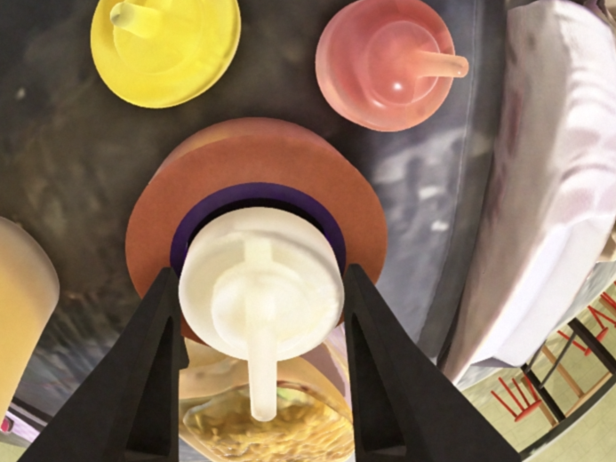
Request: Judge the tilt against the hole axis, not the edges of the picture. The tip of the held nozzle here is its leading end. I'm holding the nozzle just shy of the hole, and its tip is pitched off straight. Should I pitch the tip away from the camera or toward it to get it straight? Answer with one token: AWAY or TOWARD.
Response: TOWARD
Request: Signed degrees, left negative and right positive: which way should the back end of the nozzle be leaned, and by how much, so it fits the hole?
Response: +4°
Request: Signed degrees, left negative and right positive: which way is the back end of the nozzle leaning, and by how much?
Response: -4°
